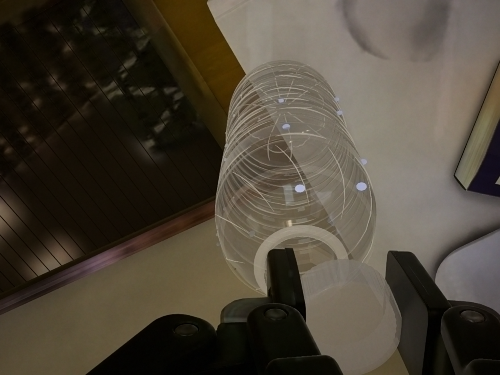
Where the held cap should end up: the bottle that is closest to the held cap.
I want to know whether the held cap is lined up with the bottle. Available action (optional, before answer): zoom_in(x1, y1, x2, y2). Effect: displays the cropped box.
zoom_in(200, 155, 420, 375)
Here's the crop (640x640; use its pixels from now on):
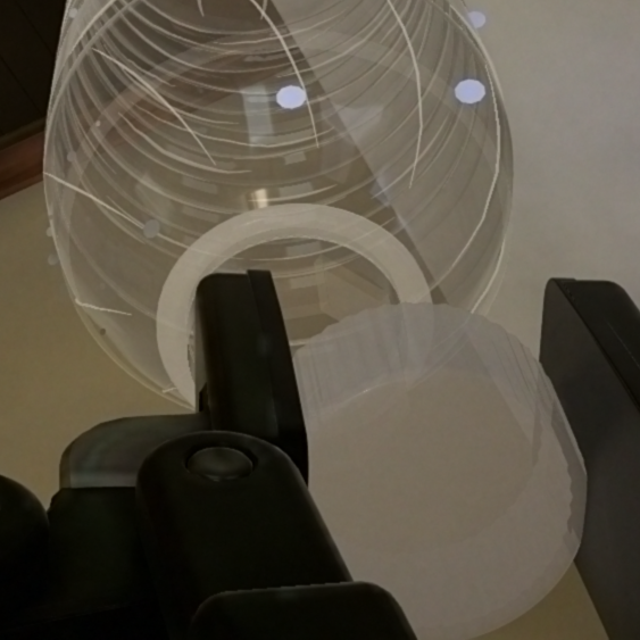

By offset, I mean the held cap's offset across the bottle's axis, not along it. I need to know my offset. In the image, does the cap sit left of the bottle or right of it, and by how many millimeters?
Right of it, 10.0 mm

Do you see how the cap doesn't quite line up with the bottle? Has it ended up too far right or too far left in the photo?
It's ended up too far right.

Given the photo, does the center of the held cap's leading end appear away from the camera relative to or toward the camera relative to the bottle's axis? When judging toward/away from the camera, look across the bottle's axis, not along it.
Toward

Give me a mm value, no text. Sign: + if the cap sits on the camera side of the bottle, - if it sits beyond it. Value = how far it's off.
6.7

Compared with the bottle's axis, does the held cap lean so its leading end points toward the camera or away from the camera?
Away

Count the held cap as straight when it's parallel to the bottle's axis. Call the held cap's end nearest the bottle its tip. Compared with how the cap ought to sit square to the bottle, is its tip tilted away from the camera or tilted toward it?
Away from the camera

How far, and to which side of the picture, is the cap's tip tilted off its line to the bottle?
2° to the left

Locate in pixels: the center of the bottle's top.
(302, 393)

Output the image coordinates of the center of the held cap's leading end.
(408, 438)

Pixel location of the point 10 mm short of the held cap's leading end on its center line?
(424, 493)

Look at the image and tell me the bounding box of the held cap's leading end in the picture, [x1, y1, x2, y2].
[257, 300, 559, 568]

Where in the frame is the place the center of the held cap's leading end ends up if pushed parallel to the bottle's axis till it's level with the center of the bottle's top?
(386, 329)

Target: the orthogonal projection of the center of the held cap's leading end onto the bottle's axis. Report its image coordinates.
(315, 506)
